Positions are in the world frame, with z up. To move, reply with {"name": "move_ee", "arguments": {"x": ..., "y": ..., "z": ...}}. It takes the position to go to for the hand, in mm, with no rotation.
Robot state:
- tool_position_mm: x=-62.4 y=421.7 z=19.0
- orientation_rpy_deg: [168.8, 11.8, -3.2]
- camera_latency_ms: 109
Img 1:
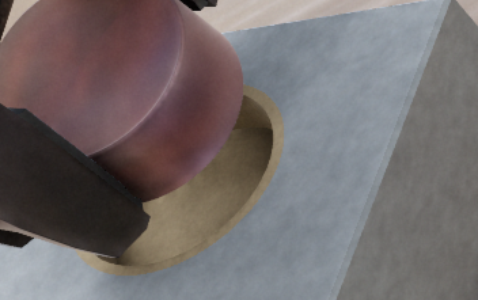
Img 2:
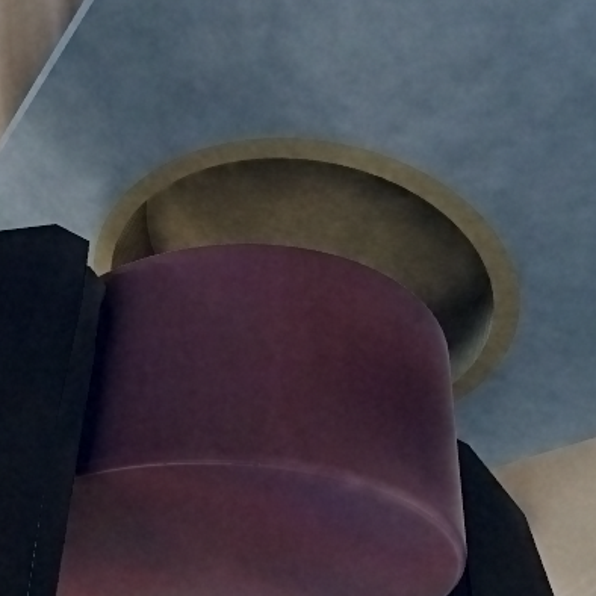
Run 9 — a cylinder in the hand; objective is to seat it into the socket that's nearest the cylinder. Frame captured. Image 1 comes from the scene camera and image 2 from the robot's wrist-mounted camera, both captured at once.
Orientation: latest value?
[168.8, 11.8, -3.2]
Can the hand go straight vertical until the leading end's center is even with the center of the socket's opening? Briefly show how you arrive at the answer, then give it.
Now at x=-62.4 y=421.7 z=19.0
Move by x=0.0 y=0.0 z=-13.1
x: -62.4 + 0.0 = -62.4
y: 421.7 + 0.0 = 421.7
z: 19.0 - 13.1 = 5.9
Answer: {"name": "move_ee", "arguments": {"x": -62.4, "y": 421.7, "z": 5.9}}
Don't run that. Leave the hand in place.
{"name": "move_ee", "arguments": {"x": -62.4, "y": 421.7, "z": 19.0}}
